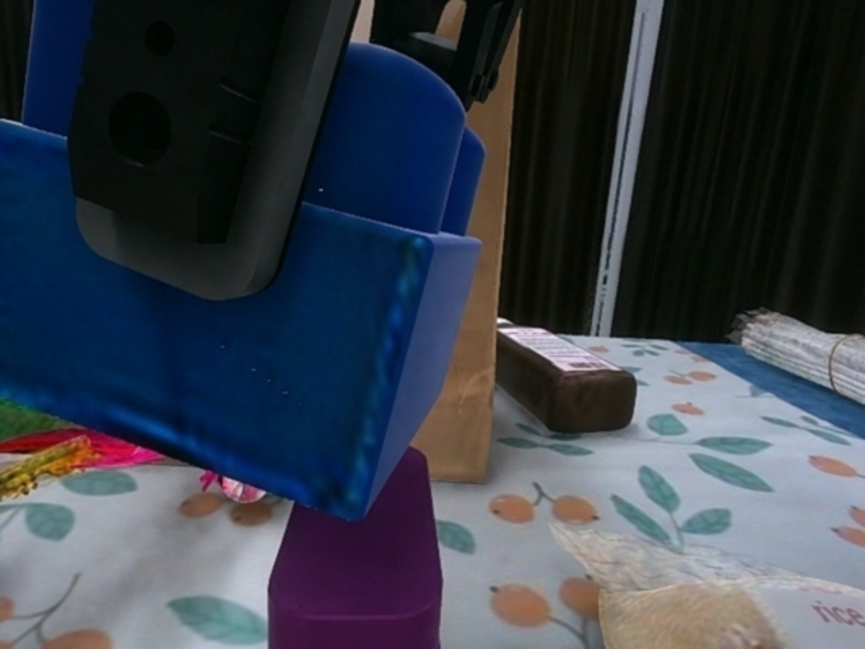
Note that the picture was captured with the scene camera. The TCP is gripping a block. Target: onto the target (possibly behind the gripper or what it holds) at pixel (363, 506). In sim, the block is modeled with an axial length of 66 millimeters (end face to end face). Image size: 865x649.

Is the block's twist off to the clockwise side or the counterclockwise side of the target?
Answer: clockwise

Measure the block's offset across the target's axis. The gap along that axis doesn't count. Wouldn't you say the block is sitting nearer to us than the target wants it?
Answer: No

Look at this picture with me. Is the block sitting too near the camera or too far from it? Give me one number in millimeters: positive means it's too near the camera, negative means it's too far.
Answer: -4.3 mm

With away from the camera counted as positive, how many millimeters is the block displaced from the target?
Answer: 4.3 mm

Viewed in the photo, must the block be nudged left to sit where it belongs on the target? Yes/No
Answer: No

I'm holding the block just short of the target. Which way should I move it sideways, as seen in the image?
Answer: Right.

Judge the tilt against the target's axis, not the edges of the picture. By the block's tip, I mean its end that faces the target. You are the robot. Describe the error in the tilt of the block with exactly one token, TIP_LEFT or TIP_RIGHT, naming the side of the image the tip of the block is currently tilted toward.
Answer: TIP_LEFT
